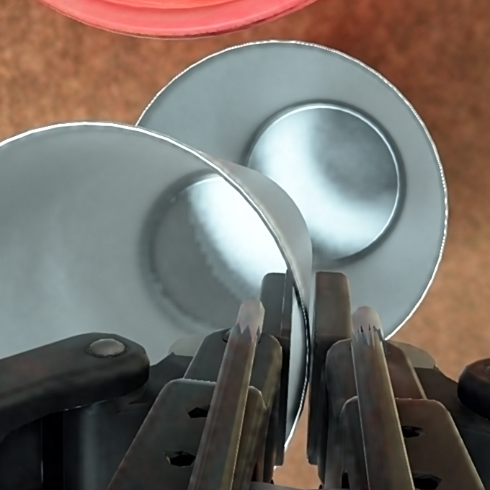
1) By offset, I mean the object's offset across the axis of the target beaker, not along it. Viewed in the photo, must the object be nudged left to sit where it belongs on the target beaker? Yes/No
No
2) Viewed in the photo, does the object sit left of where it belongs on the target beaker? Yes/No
Yes
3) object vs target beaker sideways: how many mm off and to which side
15.4 mm, left
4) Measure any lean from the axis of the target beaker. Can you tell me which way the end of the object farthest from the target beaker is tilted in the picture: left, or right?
Right
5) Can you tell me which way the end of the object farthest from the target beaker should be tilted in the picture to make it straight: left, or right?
Left
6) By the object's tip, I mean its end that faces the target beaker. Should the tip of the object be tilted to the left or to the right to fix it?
The tip should be tilted to the right.
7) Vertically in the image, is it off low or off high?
Low
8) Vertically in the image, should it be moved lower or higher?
Higher
